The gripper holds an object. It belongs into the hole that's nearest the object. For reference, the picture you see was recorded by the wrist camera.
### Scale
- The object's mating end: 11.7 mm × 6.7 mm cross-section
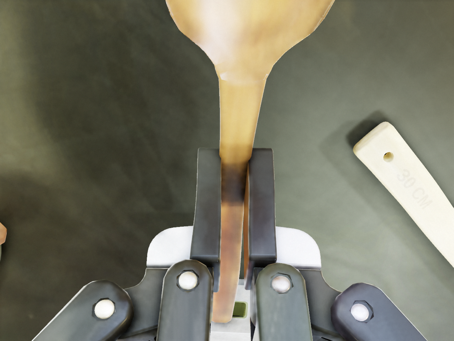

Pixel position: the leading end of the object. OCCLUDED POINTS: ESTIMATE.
[220, 317]

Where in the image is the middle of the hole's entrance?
[233, 309]

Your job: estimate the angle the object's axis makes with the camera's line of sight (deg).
21 deg

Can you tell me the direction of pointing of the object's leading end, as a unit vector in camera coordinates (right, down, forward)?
[-0.04, 0.63, 0.78]

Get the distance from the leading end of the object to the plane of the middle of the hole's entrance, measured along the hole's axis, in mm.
1.1 mm

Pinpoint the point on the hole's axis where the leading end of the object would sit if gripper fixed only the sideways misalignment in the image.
[233, 308]

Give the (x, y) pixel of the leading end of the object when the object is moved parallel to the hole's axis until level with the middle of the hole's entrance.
[220, 318]

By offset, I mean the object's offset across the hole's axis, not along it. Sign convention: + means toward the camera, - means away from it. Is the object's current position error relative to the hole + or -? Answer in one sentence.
The error is +.

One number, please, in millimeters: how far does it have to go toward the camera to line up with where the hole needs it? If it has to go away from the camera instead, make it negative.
-5.7 mm

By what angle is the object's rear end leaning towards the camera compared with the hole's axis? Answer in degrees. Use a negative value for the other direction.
-1
